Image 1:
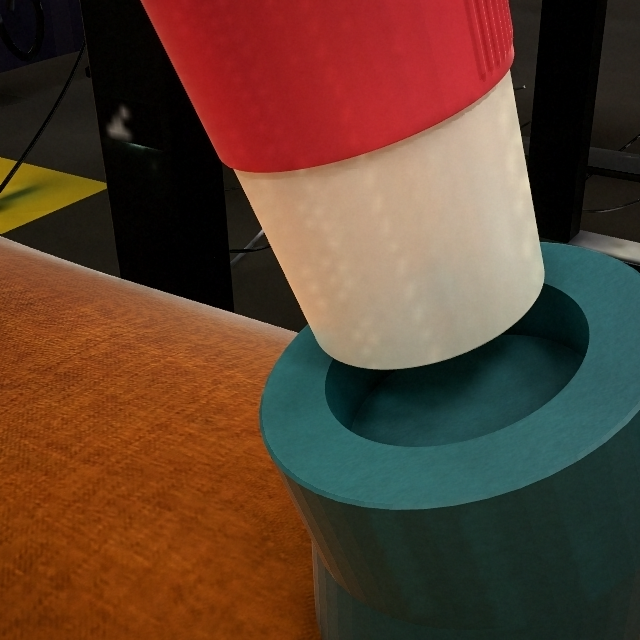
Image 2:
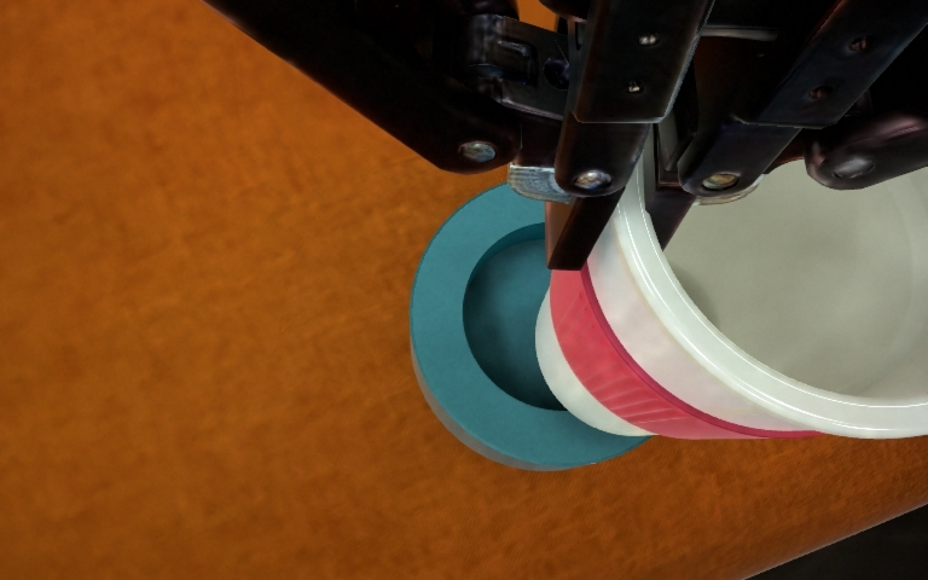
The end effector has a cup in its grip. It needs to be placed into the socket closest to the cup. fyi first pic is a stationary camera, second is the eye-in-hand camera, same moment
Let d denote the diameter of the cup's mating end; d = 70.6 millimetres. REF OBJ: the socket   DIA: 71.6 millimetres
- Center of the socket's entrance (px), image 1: (451, 353)
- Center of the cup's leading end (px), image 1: (426, 297)
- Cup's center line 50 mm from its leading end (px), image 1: (376, 142)
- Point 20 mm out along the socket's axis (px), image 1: (431, 292)
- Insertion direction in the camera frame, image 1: [0.33, 0.80, 0.50]
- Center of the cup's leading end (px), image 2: (627, 341)
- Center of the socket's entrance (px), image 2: (559, 313)
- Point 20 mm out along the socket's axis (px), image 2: (569, 300)
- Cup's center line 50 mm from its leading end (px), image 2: (669, 311)
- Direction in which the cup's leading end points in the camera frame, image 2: [-0.06, 0.24, 0.97]
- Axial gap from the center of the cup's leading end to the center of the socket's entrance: 0.3 cm
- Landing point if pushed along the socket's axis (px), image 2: (625, 342)
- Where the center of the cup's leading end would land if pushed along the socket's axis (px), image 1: (429, 305)
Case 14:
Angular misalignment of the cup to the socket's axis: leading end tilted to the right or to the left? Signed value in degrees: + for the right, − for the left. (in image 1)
0
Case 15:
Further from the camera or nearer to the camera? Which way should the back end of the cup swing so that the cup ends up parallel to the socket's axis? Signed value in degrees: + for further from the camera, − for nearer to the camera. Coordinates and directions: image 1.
-1
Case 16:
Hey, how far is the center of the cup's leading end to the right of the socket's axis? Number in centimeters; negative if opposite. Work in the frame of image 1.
-0.2
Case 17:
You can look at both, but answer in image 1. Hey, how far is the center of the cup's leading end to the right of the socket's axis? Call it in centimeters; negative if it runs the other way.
-0.2
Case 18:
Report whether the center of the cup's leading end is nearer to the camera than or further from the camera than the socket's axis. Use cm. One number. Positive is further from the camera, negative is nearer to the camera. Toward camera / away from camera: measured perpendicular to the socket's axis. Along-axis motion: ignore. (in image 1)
2.7
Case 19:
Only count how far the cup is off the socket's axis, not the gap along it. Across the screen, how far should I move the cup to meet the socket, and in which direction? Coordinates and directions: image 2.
24 mm to the left
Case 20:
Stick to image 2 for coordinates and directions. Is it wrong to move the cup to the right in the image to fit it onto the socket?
Yes
